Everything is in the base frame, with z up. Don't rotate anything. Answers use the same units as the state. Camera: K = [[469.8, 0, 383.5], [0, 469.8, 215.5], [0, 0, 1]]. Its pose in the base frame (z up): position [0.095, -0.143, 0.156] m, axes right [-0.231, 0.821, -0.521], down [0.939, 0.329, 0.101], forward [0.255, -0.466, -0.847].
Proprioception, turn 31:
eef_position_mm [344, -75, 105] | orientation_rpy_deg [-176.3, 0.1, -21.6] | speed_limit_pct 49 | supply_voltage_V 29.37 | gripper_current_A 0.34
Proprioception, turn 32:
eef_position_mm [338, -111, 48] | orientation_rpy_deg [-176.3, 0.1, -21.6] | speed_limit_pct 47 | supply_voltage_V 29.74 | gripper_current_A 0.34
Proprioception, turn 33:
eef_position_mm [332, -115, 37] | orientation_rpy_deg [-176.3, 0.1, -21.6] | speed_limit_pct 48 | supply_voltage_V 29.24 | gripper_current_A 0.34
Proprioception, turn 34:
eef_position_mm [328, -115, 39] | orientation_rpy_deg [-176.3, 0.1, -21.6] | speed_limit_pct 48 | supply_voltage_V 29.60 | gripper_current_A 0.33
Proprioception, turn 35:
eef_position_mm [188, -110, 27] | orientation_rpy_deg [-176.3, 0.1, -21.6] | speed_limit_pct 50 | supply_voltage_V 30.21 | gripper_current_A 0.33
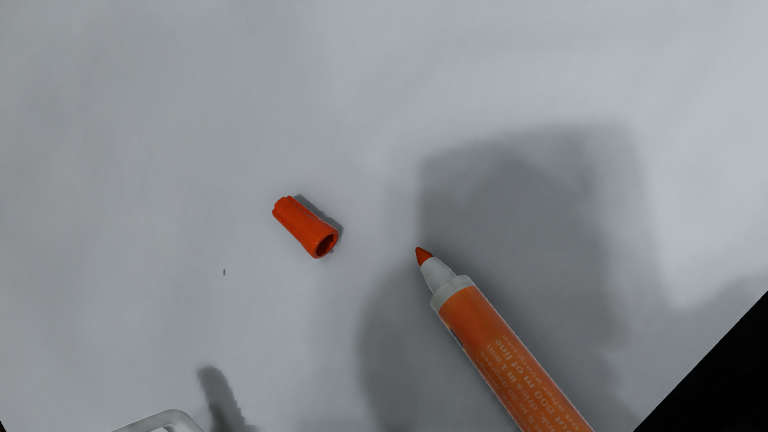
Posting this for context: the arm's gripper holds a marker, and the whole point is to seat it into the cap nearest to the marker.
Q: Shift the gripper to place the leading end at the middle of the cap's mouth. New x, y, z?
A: [200, -146, 33]
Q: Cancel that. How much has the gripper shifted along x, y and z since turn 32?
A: [-150, 1, -21]
